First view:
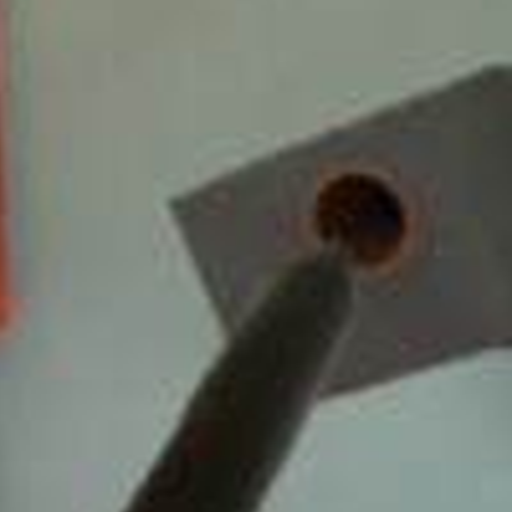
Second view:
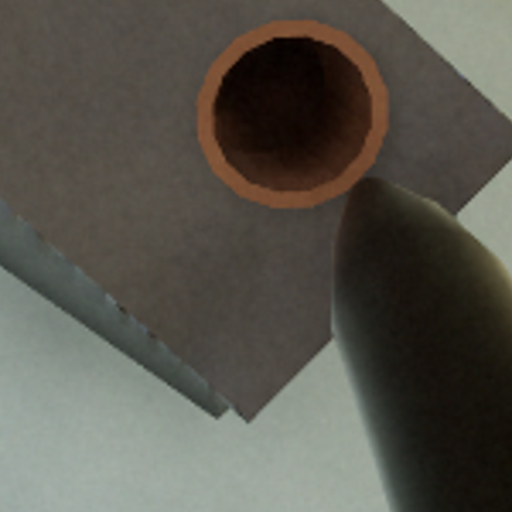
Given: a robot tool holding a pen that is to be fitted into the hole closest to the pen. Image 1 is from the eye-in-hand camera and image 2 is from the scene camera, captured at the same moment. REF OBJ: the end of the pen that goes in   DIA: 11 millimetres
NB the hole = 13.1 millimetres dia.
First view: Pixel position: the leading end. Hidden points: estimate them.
(338, 250)

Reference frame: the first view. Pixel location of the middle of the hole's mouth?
(359, 221)

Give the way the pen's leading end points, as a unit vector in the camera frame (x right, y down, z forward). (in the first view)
[0.27, -0.30, 0.91]

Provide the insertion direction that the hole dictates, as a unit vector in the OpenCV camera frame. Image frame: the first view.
[0.44, -0.20, 0.87]

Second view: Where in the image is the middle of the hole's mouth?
(292, 115)

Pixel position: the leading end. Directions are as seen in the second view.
(370, 196)

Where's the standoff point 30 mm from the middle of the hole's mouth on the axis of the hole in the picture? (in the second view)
(367, 177)

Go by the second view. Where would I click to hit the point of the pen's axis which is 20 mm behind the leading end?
(430, 325)

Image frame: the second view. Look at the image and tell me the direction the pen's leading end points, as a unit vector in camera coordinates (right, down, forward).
[0.06, -0.39, 0.92]

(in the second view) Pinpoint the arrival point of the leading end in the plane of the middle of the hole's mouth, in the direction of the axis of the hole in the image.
(325, 157)

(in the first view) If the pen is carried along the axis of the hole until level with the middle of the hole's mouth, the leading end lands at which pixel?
(390, 215)

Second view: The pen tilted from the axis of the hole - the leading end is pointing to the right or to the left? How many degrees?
1° right

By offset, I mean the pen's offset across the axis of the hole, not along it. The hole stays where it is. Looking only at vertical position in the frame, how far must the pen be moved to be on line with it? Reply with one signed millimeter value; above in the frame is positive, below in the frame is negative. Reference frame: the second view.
+3.6 mm

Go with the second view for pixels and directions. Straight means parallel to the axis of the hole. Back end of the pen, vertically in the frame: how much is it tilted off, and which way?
12°, down

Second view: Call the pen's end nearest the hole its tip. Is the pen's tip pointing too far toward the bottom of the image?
No
